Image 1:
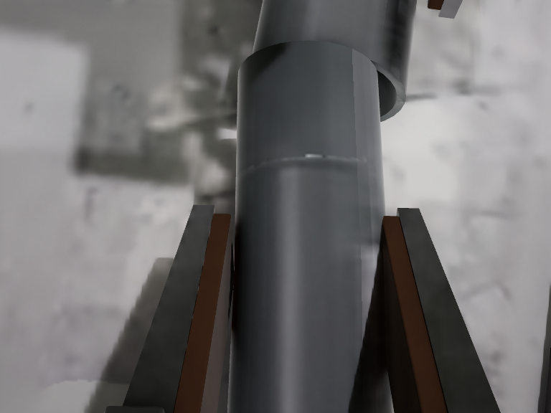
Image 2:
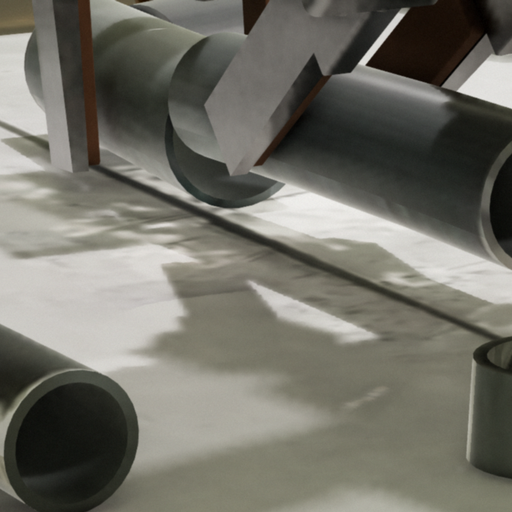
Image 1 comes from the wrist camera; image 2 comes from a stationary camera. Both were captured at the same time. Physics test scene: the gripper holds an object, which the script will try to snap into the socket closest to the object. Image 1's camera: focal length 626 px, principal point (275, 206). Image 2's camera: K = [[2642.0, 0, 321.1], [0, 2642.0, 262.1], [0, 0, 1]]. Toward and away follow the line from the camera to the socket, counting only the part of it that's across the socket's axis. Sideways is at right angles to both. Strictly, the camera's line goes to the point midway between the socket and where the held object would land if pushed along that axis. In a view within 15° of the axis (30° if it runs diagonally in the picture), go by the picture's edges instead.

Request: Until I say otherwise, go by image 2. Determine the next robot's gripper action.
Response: Tilt the object's rear end 4° down in the image and 7° towards the camera, pivoting on its leading end. Shift the object 0.6 cm down in the image and 0.8 cm away from the camera. Then push it straight in.
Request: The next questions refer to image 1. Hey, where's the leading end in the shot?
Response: (307, 79)
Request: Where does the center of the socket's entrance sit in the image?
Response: (325, 90)
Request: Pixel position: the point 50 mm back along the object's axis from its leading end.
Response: (303, 342)
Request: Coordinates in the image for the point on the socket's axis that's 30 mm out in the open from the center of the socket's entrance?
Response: (303, 227)
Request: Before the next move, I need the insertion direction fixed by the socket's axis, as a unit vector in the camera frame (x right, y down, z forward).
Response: [0.16, -0.94, 0.29]
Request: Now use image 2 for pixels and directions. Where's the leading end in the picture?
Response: (224, 95)
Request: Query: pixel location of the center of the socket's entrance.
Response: (236, 132)
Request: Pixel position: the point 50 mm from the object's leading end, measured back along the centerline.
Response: (348, 136)
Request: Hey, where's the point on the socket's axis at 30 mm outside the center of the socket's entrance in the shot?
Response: (290, 160)
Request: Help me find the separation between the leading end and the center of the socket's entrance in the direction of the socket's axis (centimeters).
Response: 0.3 cm
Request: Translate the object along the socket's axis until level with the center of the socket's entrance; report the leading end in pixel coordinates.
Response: (220, 93)
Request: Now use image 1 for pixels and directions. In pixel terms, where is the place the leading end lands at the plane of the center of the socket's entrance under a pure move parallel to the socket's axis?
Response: (309, 66)
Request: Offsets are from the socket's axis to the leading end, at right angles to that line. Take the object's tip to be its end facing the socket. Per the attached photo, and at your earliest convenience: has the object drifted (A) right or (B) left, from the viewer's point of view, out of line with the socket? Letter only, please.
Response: B
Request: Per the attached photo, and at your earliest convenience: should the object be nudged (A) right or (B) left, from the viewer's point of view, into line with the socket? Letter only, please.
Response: A
